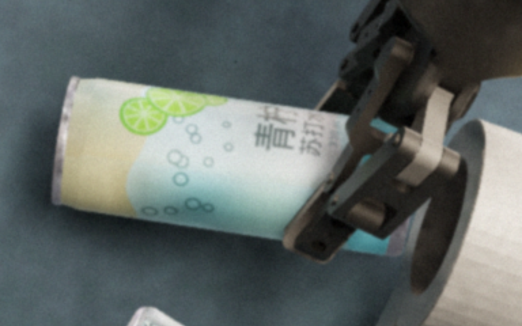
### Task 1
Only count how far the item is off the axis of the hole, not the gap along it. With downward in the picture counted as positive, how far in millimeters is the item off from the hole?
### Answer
-9.4 mm
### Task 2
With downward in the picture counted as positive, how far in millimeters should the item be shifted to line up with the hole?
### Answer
+9.4 mm
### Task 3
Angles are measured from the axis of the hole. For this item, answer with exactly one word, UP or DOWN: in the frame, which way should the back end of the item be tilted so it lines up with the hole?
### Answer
UP
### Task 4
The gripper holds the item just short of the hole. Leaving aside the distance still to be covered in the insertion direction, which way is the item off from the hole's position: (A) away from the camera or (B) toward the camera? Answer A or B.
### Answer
A
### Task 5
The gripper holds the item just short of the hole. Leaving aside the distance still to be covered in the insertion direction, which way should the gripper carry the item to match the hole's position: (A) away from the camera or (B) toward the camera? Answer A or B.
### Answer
B
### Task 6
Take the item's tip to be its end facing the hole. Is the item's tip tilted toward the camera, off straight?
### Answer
Yes.
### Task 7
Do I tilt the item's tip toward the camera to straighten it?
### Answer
No.
